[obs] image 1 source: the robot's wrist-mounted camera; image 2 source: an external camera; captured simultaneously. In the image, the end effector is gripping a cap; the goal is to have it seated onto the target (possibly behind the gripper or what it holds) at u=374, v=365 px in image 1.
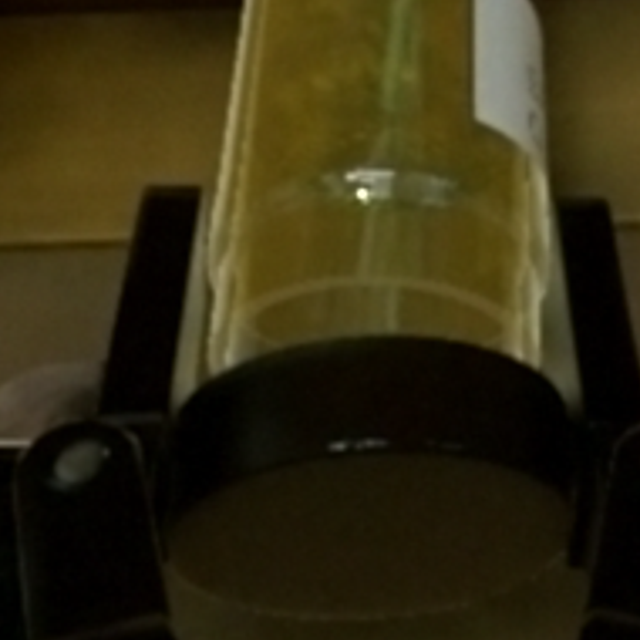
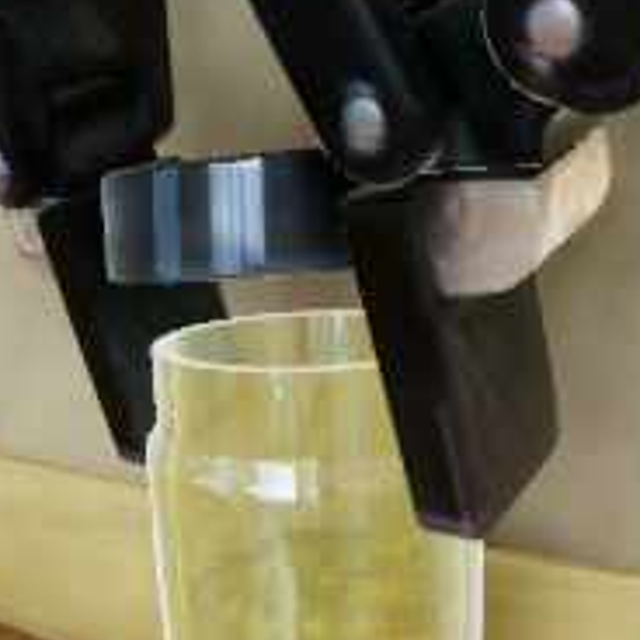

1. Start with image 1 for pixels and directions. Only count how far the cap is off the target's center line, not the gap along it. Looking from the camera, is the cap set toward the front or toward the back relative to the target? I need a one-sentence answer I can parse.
It is set toward the front.
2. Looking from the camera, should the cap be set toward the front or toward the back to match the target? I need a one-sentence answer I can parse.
It should be set toward the back.
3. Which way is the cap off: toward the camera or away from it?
Toward the camera, 2.2 mm.
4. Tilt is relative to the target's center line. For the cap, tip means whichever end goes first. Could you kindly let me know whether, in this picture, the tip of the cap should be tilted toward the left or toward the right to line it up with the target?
The tip should be tilted toward the right.
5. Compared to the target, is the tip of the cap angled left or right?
Left.
